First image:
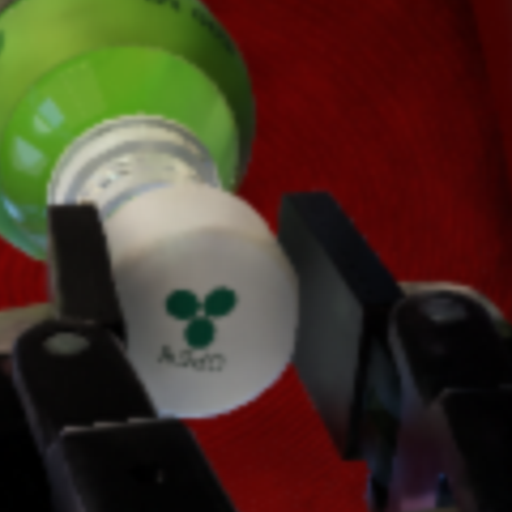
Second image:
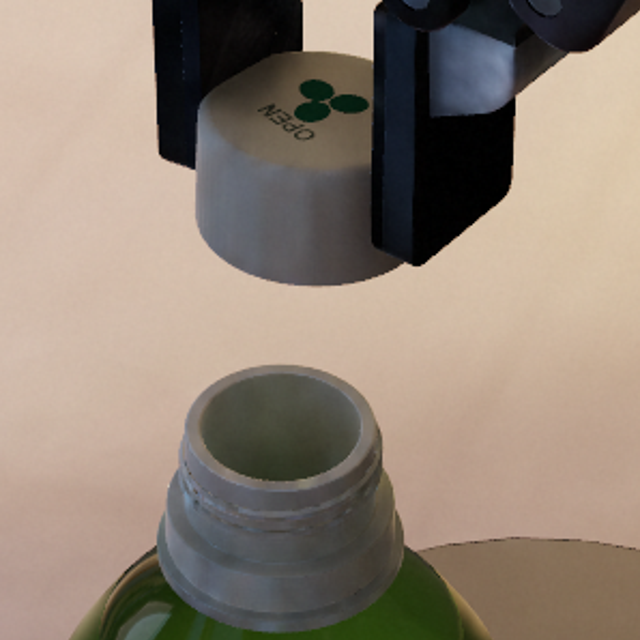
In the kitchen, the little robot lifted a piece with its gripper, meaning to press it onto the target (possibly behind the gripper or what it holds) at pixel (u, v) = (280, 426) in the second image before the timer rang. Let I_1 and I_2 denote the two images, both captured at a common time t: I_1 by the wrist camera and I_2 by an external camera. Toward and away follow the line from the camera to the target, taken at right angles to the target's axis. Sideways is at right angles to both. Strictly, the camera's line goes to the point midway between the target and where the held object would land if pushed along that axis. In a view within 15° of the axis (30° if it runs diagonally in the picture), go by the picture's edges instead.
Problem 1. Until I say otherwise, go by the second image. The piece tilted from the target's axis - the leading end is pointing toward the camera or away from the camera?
toward
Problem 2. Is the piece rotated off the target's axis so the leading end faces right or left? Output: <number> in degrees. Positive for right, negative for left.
-1
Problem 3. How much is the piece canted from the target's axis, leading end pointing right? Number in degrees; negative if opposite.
-1
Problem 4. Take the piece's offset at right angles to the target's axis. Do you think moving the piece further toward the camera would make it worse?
No
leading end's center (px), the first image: (179, 276)
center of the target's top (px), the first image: (154, 247)
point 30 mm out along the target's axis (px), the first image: (191, 337)
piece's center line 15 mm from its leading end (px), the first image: (197, 320)
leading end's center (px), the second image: (313, 223)
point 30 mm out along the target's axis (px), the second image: (280, 248)
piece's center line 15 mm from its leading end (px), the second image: (316, 125)
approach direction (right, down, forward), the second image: [-0.04, 0.77, 0.64]
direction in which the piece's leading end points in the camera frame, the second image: [-0.06, 0.82, 0.56]
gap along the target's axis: 27.2 mm
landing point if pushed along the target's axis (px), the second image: (312, 384)
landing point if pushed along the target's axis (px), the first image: (146, 200)
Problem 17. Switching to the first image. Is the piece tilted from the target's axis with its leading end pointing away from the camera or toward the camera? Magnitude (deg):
away, 6°
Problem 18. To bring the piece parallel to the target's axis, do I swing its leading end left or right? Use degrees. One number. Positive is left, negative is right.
0
